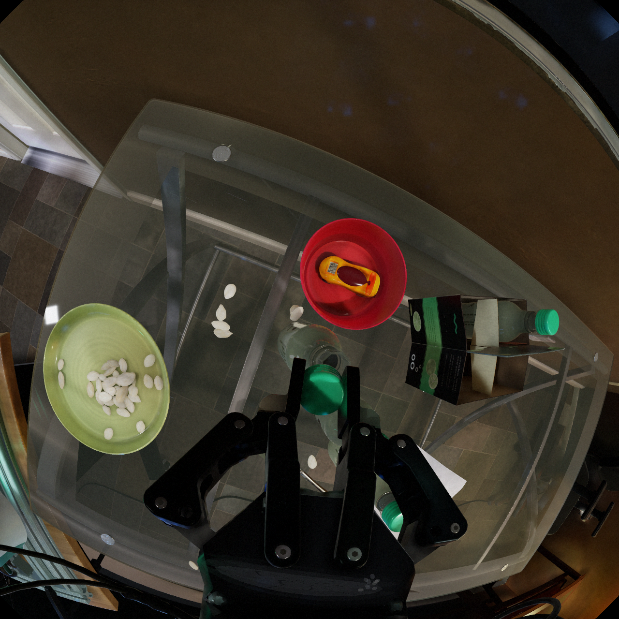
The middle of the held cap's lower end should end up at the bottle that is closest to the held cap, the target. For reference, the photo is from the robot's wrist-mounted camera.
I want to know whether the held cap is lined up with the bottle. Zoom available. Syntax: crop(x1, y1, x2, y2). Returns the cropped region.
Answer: crop(250, 310, 380, 440)
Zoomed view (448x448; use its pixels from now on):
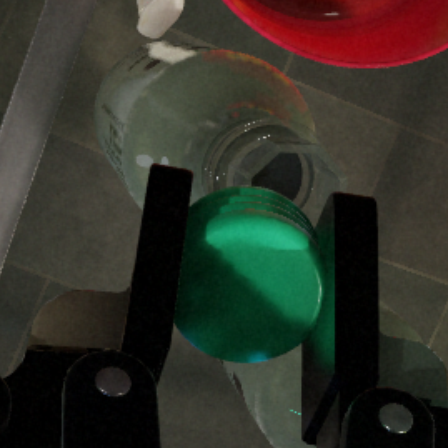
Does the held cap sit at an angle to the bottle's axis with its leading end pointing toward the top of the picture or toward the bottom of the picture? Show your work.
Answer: Leading end at [242, 254]
10 mm back along its center line: [246, 278]
If it were straight, that would be at [256, 269]
The difference has a component of 8.9 px toward the bottom of the picture
At about 5.93 px/mm, that's 8.9 / 5.93 = 1.5 mm
Its rear end leans asin(1.5 / 10) = 9° that way, so its leading end points toward the top of the picture
Answer: up
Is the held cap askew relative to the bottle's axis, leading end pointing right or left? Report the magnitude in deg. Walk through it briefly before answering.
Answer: Leading end at [242, 254]
10 mm back along its center line: [246, 278]
If it were straight, that would be at [256, 269]
The difference has a component of 9.8 px left
At about 6.05 px/mm, that's 9.8 / 6.05 = 1.6 mm
Its rear end leans asin(1.6 / 10) = 9° that way, so its leading end points right
Answer: 9° right
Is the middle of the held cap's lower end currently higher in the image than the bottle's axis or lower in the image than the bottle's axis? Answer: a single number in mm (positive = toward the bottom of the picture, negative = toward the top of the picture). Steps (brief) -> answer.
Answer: Leading end at [242, 254], bottle at [295, 198]
Gap along the axis ≈ 6.4 mm
Pushed straight on, it lands at [234, 246]
Its miss has a component of 45.7 px toward the bottom of the picture
Scale that way ≈ 5.47 px/mm
Offset = 45.7 / 5.47 = 8.4 mm
Answer: 8.4
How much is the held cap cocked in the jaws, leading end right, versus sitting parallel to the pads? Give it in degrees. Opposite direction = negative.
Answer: 1
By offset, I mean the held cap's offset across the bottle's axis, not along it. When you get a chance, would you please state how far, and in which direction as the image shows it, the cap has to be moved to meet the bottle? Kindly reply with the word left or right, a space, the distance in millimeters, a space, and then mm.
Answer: right 11.0 mm
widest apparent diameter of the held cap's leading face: 152 px
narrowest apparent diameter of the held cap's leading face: 138 px
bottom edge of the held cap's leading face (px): [241, 322]
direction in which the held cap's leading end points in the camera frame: [-0.02, -0.13, 0.99]
